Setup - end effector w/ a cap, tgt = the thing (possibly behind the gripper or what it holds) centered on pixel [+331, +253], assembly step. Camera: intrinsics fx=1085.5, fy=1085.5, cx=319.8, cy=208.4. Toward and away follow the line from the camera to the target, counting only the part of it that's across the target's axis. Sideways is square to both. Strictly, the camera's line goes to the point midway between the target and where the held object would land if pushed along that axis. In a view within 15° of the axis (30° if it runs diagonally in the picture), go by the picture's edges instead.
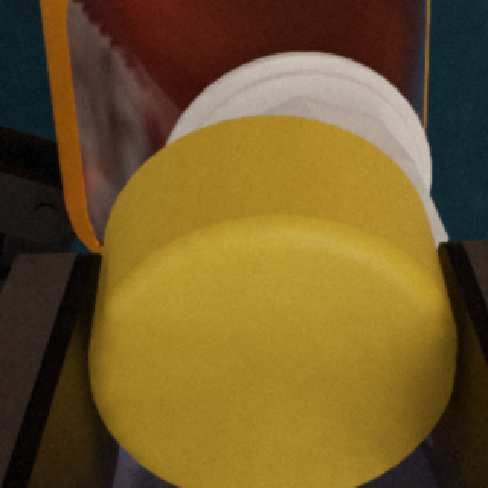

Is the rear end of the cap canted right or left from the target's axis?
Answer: left
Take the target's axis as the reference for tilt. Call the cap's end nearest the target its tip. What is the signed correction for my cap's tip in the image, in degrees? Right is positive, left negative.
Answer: -10°
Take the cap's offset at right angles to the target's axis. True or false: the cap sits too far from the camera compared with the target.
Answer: False
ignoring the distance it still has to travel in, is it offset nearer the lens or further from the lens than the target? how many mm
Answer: nearer the lens, 6.7 mm
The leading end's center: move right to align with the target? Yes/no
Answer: yes
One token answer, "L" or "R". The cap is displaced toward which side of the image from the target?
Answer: L
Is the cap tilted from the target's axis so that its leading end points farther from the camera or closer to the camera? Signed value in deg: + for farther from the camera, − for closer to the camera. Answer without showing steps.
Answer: -4
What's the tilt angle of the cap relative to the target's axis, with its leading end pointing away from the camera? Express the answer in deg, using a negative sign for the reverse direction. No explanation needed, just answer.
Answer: -4
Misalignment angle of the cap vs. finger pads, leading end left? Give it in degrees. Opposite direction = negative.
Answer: 1
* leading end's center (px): [269, 259]
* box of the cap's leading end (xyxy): [103, 114, 431, 382]
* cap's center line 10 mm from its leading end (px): [273, 325]
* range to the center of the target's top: 11.3 cm
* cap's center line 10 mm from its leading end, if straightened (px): [289, 311]
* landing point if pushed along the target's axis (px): [255, 223]
